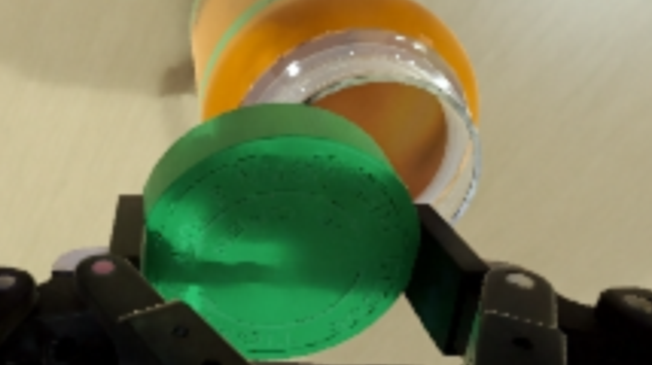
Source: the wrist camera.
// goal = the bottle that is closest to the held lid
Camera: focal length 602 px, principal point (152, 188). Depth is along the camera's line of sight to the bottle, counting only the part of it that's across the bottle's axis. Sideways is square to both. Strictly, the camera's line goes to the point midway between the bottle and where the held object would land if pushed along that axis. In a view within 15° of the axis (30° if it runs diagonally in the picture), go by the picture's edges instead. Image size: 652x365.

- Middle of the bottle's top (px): (366, 182)
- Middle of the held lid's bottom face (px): (266, 221)
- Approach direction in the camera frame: [0.03, -0.48, 0.88]
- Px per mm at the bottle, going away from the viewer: 3.1
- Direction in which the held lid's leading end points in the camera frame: [0.00, -0.52, 0.86]
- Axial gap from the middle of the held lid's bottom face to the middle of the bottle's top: 7.6 mm
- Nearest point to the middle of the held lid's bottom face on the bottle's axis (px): (374, 195)
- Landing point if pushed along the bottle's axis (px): (262, 207)
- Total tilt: 3°
